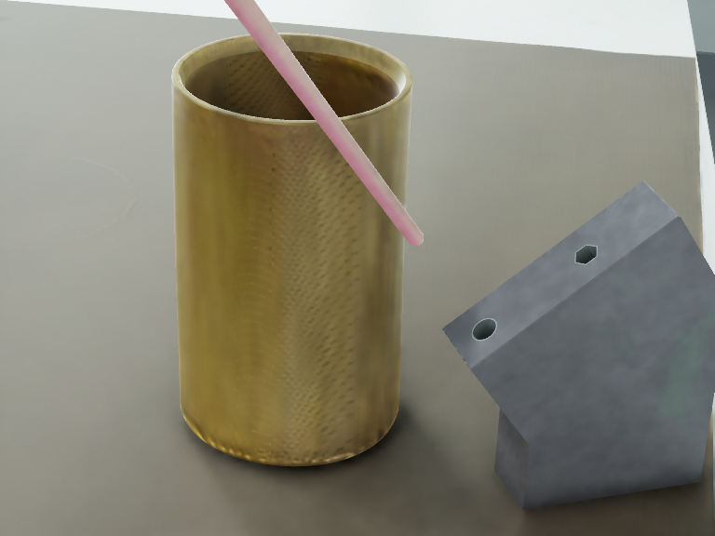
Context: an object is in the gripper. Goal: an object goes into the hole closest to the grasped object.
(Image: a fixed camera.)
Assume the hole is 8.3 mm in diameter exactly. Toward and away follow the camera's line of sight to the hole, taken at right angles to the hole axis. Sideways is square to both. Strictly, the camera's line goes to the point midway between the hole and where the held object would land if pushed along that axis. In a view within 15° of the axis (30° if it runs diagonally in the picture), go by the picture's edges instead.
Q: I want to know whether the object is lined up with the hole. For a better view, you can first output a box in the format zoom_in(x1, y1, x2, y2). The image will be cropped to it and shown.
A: zoom_in(310, 150, 560, 400)
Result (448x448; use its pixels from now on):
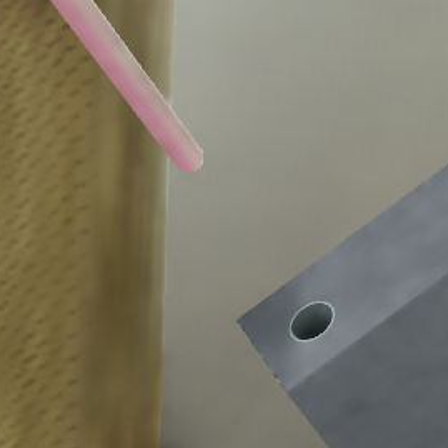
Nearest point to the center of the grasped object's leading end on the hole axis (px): (201, 174)
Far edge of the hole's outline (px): (302, 309)
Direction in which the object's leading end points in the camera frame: [0.50, 0.63, 0.59]
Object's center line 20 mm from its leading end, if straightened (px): (137, 90)
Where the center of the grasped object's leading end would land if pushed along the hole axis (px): (304, 312)
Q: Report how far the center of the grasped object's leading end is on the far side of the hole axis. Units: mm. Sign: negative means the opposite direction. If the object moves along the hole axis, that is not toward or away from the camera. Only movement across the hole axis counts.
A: 3.3
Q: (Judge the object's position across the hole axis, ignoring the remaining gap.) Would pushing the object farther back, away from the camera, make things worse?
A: Yes
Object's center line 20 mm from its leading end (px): (137, 89)
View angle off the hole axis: 48°
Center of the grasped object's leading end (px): (193, 165)
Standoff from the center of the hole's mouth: 42.3 mm
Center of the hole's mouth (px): (311, 321)
